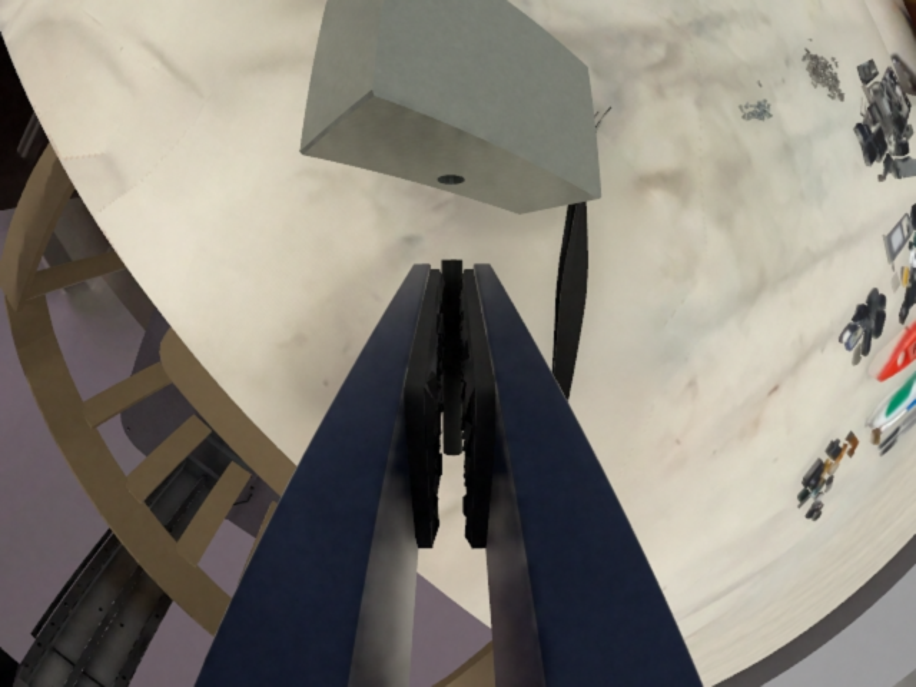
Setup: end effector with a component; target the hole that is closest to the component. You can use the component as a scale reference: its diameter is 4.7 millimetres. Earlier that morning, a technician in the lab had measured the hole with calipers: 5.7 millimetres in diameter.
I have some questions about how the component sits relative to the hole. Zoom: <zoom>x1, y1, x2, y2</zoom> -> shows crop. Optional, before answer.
<zoom>280, 140, 580, 440</zoom>
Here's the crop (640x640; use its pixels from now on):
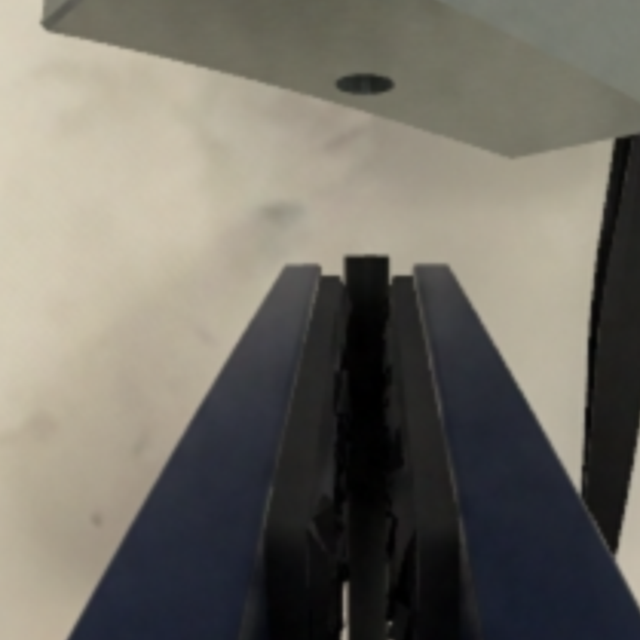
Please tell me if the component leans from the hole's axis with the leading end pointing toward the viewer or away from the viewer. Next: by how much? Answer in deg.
8° toward
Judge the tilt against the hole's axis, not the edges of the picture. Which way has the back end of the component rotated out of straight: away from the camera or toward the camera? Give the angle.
Away from the camera, 8°
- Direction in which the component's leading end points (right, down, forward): [0.00, -0.98, -0.17]
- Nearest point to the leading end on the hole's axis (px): (362, 241)
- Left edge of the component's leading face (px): (343, 256)
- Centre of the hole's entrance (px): (364, 84)
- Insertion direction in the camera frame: [0.01, -1.00, -0.04]
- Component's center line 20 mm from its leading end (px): (367, 447)
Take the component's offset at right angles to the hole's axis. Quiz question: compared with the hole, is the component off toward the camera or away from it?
Away from it
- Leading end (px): (366, 255)
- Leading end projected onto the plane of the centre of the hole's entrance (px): (368, 111)
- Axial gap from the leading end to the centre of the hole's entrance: 16 mm
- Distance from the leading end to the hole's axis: 8 mm
